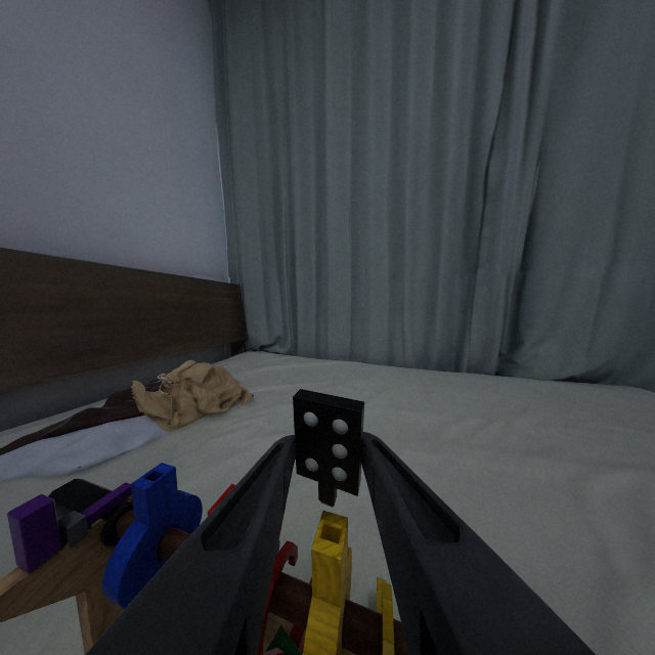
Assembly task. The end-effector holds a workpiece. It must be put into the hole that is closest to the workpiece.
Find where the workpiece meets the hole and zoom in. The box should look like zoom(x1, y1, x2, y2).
zoom(260, 430, 420, 590)
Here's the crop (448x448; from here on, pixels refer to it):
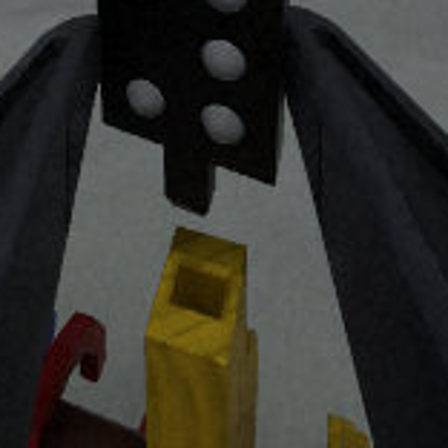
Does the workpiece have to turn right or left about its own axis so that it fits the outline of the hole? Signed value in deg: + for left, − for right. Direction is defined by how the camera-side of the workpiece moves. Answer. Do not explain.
-3.7
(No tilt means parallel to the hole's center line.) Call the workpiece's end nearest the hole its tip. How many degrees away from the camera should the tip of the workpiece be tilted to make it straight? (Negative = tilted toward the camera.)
-7.7°
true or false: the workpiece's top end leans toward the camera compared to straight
true
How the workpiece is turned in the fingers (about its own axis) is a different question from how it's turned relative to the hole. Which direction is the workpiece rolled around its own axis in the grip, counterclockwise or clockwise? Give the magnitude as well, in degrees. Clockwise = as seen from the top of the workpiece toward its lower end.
clockwise, 21.0°
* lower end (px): (190, 202)
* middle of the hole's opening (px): (199, 285)
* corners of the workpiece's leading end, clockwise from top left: (175, 183), (213, 198), (206, 222), (167, 207)
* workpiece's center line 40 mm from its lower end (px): (190, 9)
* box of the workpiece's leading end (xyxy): [167, 183, 213, 222]
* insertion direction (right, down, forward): [0.00, 1.00, 0.10]
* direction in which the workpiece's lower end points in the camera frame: [0.00, 0.97, 0.23]
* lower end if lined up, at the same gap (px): (199, 204)
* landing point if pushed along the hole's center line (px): (190, 283)
